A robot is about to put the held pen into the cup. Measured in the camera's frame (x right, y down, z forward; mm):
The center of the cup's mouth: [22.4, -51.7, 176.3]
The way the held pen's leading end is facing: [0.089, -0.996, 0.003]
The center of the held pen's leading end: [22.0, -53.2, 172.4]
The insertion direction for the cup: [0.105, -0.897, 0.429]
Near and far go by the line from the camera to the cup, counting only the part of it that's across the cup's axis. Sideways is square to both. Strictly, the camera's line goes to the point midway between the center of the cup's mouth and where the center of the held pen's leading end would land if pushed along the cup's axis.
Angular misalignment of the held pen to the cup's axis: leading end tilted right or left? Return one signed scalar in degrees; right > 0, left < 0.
1
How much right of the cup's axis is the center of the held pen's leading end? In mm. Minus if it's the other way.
-0.1
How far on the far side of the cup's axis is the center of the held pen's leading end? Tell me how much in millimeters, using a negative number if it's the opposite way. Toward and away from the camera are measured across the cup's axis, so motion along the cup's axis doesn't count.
-4.2
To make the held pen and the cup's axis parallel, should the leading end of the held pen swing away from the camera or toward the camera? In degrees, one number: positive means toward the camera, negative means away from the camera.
-25
